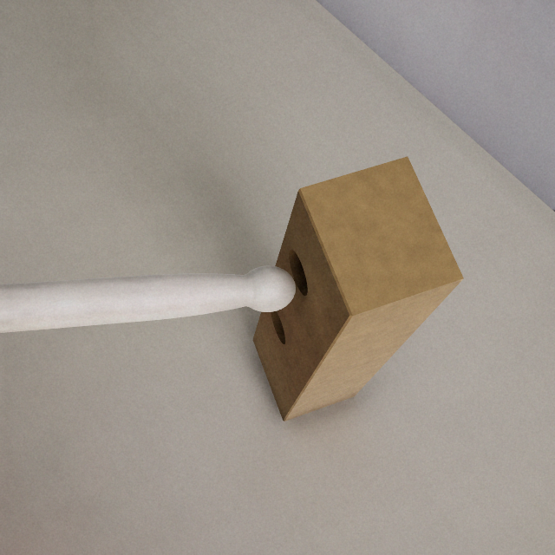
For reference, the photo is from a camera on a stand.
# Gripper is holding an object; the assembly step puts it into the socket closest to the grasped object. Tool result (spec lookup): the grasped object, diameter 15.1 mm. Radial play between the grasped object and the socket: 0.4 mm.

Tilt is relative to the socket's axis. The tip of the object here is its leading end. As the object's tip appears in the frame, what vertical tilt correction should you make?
Tip tilted up

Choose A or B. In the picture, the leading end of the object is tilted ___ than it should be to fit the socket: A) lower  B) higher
A

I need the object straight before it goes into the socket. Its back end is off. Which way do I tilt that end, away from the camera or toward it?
Away from the camera.

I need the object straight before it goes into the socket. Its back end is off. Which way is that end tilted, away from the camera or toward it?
Toward the camera.

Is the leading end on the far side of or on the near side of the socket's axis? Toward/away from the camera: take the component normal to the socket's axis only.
far side

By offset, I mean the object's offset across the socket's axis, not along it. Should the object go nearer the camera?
Yes
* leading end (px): (294, 287)
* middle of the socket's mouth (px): (298, 272)
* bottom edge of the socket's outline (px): (305, 295)
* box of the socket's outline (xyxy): [288, 249, 307, 295]
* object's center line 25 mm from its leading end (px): (221, 292)
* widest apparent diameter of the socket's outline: 49 px
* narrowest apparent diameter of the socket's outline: 12 px
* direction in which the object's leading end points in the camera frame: [0.94, -0.06, 0.34]
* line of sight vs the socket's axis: 76°
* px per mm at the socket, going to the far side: 0.7
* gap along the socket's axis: 2 mm
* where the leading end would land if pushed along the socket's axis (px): (299, 285)
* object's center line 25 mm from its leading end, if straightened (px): (222, 310)
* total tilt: 15°
